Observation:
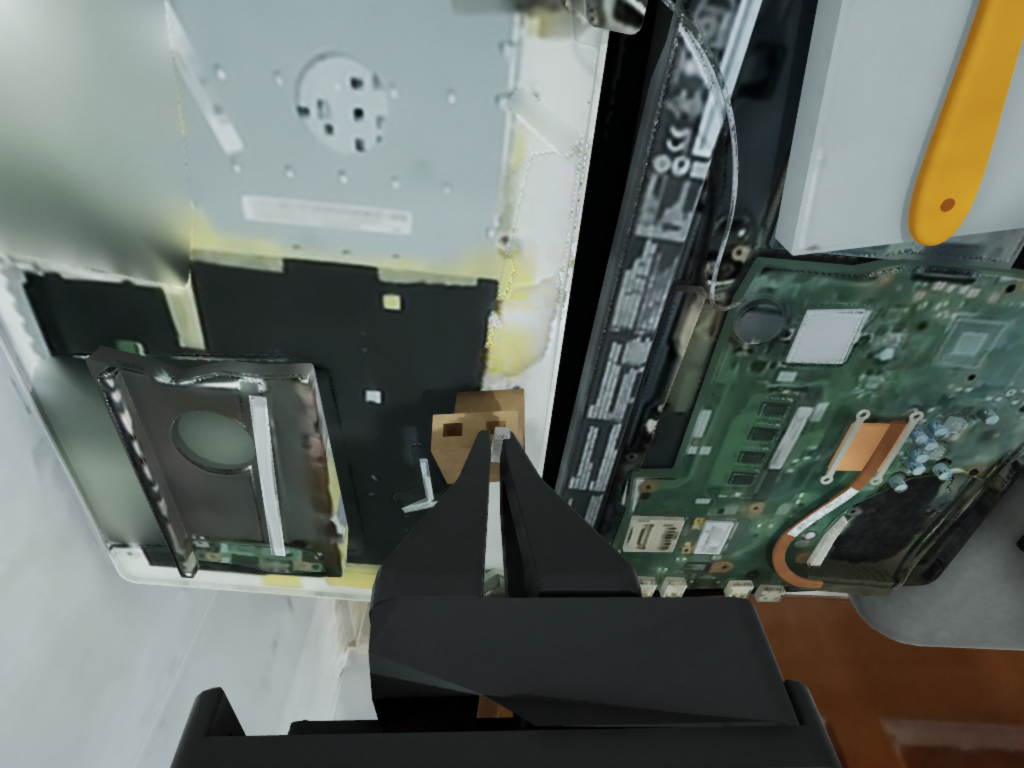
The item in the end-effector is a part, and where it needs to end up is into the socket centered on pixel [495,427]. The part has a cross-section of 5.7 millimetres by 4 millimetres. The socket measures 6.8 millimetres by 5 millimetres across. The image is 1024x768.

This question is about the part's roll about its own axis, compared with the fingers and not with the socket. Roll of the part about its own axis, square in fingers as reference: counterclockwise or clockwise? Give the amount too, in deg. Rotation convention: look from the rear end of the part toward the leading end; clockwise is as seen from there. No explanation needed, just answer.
1° clockwise

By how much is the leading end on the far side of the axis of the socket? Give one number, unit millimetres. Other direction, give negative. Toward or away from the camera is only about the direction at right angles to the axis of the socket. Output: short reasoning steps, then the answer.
Leading end at (499, 456), socket at (495, 427)
Gap along the axis ≈ 5.6 mm
Pushed straight in, it lands at (500, 463)
Its miss has a component of 35.8 px towards the camera
Scale that way ≈ 2.69 px/mm
Offset = 35.8 / 2.69 = 13.3 mm
So: -13.3

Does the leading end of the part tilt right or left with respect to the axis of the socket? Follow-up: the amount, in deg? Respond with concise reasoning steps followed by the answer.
Leading end at (499, 456)
20 mm back along its center line: (502, 434)
If it were straight, that would be at (492, 429)
The difference has a component of 9.1 px right
At about 3.4 px/mm, that's 9.1 / 3.4 = 2.7 mm
Its rear end leans asin(2.7 / 20) = 8° that way, so its leading end points left
So: 8° left

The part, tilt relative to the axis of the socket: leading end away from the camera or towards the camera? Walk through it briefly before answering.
Leading end at (499, 456)
20 mm back along its center line: (502, 434)
If it were straight, that would be at (492, 429)
The difference has a component of 7.2 px towards the camera
At about 3.05 px/mm, that's 7.2 / 3.05 = 2.4 mm
Its rear end leans asin(2.4 / 20) = 7° that way, so its leading end points away from the camera
So: Away

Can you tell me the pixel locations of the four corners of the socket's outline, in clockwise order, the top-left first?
(486, 421), (505, 420), (505, 433), (485, 434)

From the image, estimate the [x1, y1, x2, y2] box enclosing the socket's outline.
[485, 420, 505, 434]

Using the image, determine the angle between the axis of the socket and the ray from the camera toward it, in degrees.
27

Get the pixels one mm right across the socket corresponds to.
2.9

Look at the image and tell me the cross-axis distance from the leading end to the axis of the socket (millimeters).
13.4
